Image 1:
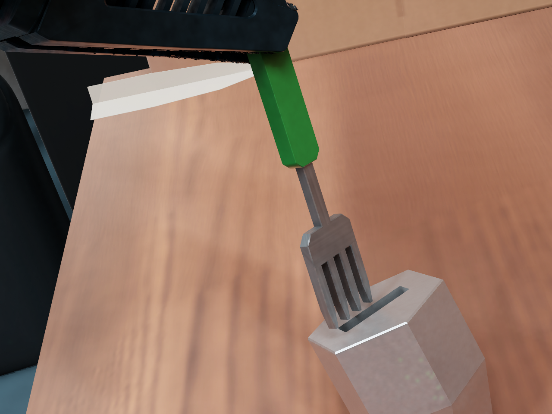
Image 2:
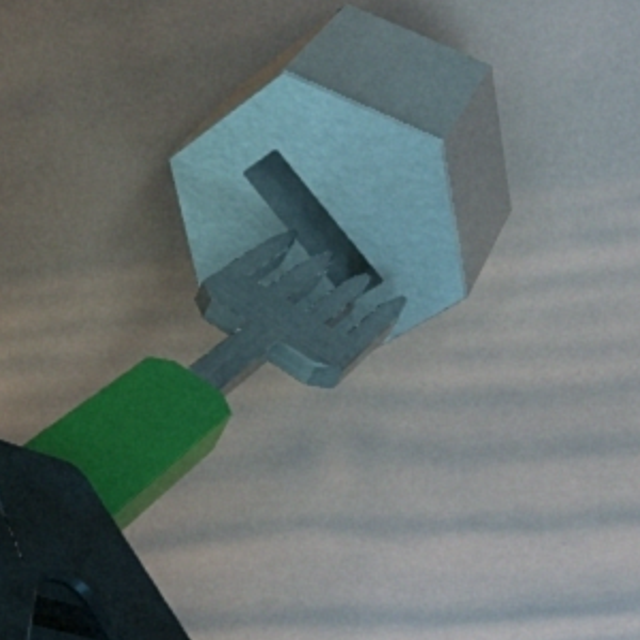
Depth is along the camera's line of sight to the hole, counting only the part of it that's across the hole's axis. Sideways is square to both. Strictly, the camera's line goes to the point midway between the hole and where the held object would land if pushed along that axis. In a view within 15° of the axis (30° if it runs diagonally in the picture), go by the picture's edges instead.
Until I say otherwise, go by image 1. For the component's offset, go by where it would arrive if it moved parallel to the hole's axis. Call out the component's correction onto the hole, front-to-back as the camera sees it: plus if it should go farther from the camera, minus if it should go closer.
+3.1 mm
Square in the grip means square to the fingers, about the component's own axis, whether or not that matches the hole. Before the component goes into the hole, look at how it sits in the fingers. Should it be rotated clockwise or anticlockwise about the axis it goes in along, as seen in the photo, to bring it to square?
It should be rotated clockwise.
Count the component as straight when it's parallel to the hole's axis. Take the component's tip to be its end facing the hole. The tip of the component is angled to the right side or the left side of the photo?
It is angled to the left side.
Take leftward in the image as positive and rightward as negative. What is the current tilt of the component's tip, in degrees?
11°
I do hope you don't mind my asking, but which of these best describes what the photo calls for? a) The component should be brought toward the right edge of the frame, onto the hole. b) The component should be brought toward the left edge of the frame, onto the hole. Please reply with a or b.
a
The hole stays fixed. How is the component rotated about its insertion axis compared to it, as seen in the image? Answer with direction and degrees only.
counterclockwise 27 degrees
